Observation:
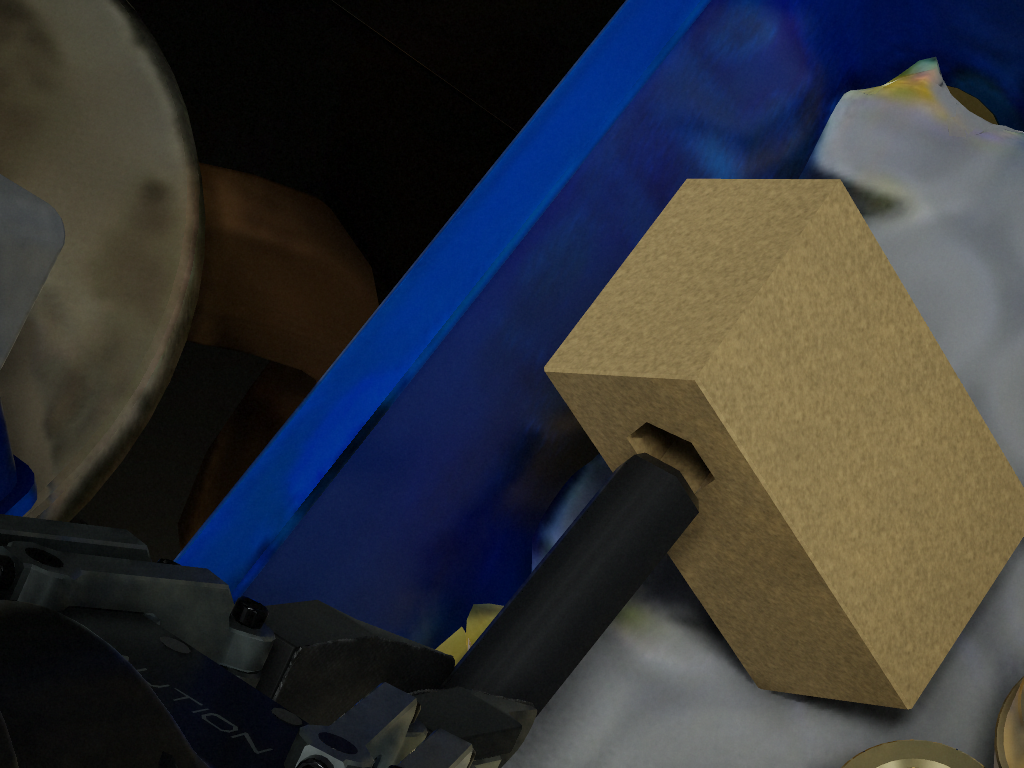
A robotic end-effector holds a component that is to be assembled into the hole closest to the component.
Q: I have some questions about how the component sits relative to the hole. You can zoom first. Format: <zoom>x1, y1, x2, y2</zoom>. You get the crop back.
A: <zoom>430, 360, 790, 720</zoom>
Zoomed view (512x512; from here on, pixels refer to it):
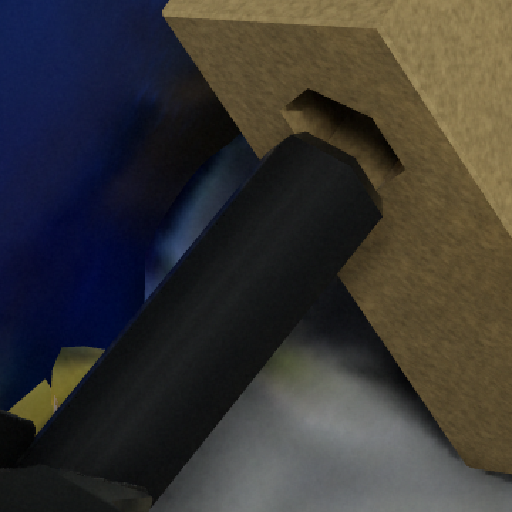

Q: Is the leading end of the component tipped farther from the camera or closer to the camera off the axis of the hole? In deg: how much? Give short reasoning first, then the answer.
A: Leading end at [333, 172]
30 mm back along its center line: [189, 351]
If it were straight, that would be at [201, 355]
The difference has a component of 4.8 px farther from the camera
At about 3.71 px/mm, that's 4.8 / 3.71 = 1.3 mm
Its rear end leans asin(1.3 / 30) = 2° that way, so its leading end points closer to the camera
Answer: 2° closer

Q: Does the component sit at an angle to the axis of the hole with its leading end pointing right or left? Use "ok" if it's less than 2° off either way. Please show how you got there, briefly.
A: Leading end at [333, 172]
30 mm back along its center line: [189, 351]
If it were straight, that would be at [201, 355]
The difference has a component of 12.4 px left
At about 8.53 px/mm, that's 12.4 / 8.53 = 1.5 mm
Its rear end leans asin(1.5 / 30) = 3° that way, so its leading end points right
Answer: right
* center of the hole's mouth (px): [342, 140]
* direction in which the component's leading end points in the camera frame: [0.58, -0.69, 0.43]
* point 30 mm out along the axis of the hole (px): [211, 321]
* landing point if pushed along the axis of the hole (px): [350, 149]
